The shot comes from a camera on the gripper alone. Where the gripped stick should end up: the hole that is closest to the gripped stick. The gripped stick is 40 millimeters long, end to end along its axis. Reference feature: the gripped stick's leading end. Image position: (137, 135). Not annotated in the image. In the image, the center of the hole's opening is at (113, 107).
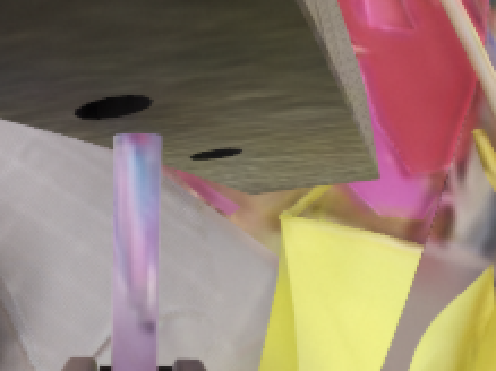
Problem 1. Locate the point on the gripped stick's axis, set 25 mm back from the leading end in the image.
(134, 331)
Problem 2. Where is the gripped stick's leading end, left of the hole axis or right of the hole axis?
right
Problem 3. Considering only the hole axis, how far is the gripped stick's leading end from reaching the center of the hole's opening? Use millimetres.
3 mm
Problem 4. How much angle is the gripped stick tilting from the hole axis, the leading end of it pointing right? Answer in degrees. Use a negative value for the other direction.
9
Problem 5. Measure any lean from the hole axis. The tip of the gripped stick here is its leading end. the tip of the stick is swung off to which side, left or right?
right
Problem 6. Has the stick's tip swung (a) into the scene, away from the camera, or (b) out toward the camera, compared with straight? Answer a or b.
b
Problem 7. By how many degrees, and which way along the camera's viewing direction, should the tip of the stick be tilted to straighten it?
5° away from the camera
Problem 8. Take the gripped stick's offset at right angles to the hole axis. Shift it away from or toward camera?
Toward
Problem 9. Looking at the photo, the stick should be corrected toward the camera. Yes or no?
Yes
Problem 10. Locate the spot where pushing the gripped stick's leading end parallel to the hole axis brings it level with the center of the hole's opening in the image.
(134, 114)
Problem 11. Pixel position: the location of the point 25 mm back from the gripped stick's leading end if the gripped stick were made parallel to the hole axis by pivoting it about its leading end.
(166, 331)
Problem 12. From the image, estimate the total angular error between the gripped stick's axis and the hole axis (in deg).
10 degrees
